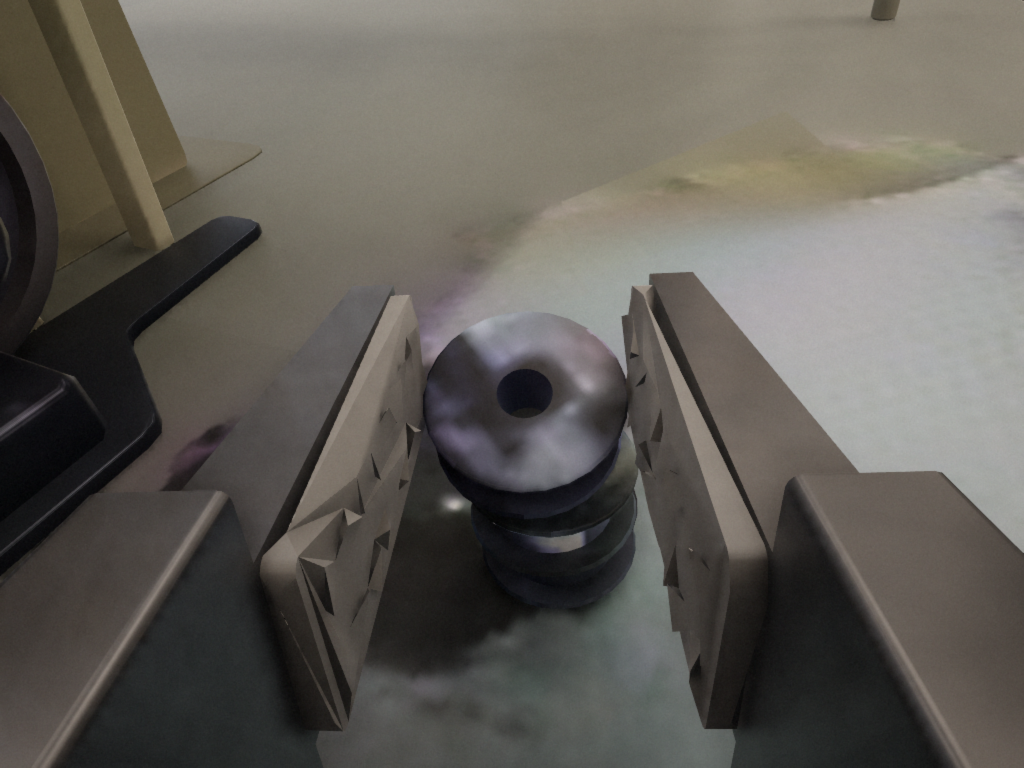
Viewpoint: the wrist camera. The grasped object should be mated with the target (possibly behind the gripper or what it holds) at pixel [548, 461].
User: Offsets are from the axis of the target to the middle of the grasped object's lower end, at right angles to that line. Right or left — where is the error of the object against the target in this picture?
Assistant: Left
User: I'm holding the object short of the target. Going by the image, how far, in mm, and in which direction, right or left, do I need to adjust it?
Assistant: 2.2 mm, right
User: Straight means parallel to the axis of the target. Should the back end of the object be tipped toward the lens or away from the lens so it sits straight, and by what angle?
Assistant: Away from the lens, 19°
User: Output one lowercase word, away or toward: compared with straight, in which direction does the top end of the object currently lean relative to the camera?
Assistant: toward
